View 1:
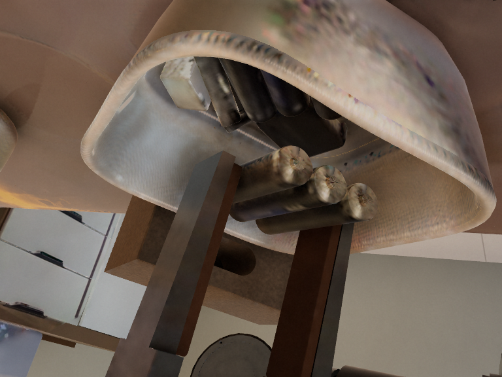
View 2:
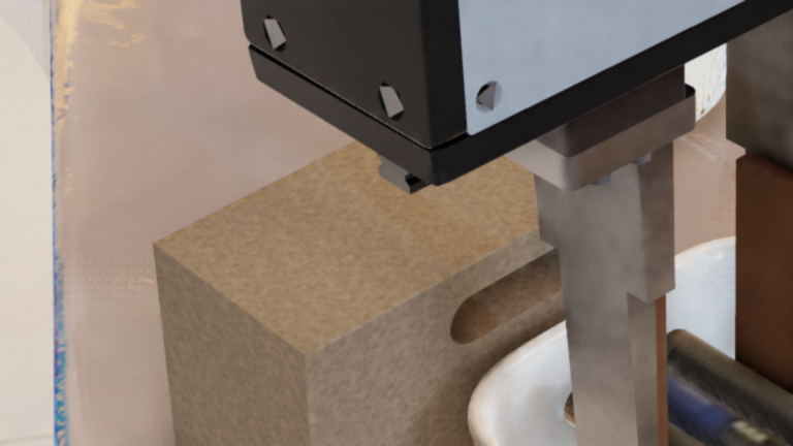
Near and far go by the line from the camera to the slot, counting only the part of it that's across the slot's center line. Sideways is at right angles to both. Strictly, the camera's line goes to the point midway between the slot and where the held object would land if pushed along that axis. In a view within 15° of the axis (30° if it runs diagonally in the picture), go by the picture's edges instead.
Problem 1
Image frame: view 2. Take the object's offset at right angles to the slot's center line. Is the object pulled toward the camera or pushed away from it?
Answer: pushed

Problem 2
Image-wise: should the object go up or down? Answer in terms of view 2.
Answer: Up

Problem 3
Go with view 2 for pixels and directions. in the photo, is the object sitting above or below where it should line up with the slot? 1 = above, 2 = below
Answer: 2

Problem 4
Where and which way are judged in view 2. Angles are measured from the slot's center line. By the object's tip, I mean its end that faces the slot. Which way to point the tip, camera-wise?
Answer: Toward the camera.

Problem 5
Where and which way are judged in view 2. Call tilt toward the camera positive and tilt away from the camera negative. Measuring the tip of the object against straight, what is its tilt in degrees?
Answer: -5°

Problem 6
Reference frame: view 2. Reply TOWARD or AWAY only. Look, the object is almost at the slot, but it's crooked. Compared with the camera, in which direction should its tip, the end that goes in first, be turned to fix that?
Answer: TOWARD
